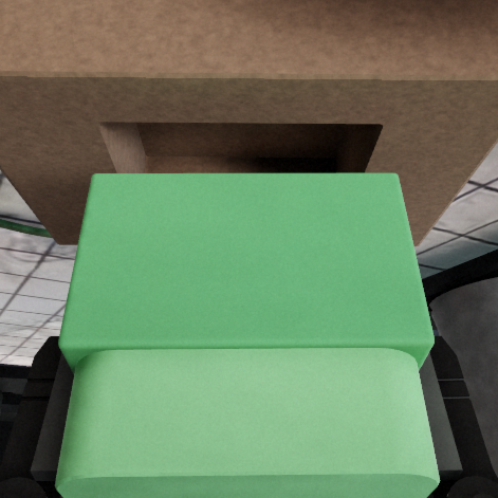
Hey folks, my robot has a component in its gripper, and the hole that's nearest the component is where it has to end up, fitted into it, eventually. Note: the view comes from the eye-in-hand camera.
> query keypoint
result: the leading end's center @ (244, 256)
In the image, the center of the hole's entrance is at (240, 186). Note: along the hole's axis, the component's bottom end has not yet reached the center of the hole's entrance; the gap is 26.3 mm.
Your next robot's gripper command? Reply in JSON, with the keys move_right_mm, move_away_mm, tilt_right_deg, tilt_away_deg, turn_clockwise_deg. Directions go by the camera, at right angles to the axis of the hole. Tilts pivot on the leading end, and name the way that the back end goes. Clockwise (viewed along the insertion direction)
{"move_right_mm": -1.2, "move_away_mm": 14.8, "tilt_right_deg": -1, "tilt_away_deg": 14, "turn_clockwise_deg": 0}

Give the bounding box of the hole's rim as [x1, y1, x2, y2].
[96, 121, 384, 231]

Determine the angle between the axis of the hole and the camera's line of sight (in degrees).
64°

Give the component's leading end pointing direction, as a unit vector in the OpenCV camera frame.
[-0.01, -0.77, 0.63]

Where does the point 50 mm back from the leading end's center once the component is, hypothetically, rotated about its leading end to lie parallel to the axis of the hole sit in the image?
(244, 486)

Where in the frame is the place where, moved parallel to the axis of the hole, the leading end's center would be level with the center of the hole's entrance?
(245, 161)

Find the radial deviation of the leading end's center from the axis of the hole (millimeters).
14.8 mm
